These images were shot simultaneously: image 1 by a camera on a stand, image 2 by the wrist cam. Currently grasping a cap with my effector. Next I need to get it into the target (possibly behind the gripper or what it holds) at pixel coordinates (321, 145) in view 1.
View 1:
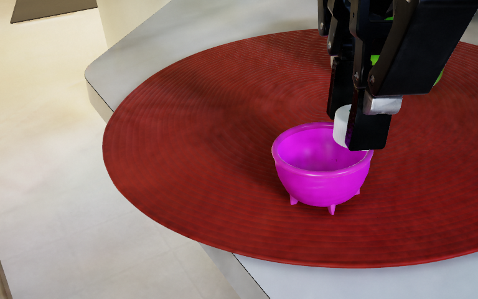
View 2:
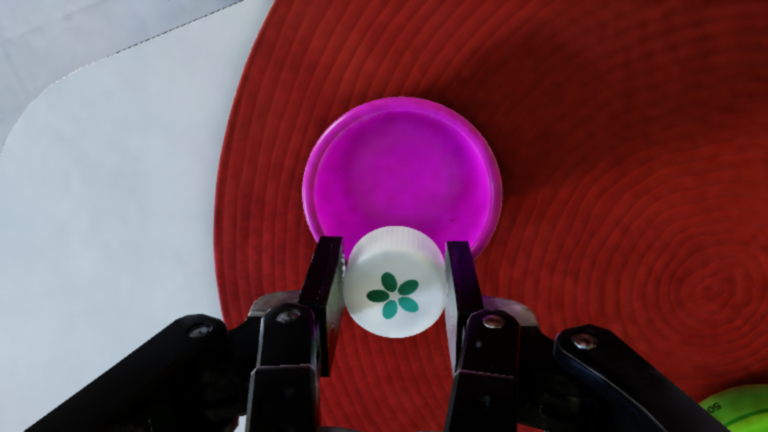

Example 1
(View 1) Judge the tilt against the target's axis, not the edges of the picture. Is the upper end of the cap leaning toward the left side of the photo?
No

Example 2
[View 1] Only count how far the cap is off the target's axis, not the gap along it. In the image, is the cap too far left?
No

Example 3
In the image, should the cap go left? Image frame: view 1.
Yes

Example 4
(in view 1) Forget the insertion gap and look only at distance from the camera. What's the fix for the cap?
Move it toward the camera.
